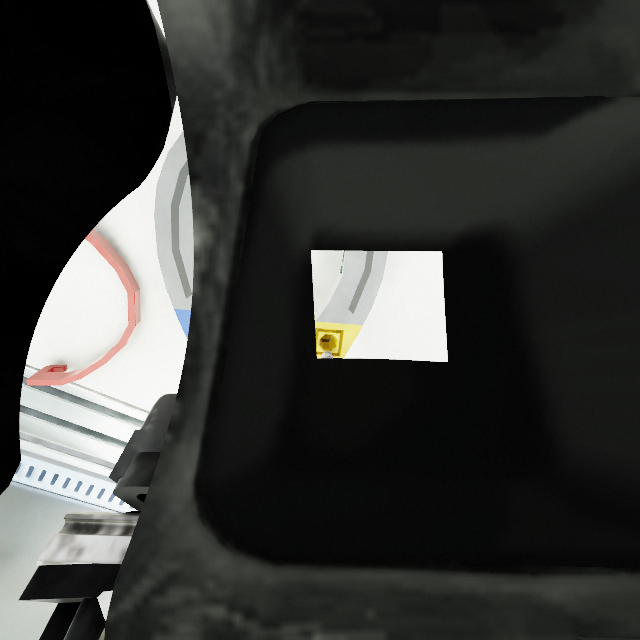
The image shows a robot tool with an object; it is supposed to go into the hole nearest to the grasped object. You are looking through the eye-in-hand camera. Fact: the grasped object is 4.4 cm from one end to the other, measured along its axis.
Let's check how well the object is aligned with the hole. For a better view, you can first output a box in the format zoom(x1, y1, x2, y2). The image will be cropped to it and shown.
zoom(270, 310, 370, 410)
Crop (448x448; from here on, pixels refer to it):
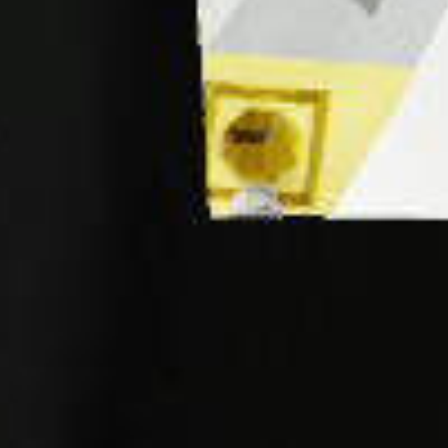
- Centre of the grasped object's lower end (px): x=253, y=194
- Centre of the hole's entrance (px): x=260, y=146
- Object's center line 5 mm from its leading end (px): x=254, y=213
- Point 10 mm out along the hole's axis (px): x=266, y=172
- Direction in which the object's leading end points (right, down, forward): [-0.02, -0.45, 0.89]
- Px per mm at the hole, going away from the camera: 5.7
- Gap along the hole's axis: 7.3 mm
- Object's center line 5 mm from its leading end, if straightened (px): x=256, y=208
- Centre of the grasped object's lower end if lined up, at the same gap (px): x=264, y=164
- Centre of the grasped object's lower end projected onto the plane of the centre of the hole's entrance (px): x=249, y=174
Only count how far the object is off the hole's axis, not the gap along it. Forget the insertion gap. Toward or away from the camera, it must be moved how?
Toward the camera
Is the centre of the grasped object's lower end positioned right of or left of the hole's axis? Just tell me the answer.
Left
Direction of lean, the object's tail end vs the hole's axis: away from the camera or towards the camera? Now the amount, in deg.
Can't tell exactly from this view: probably between 14° towards and 20° away. I'd look again from closer, or from another side.
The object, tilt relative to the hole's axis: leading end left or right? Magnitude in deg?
Unclear from this view: probably between 19° left and 12° right. A closer look or another angle would help.
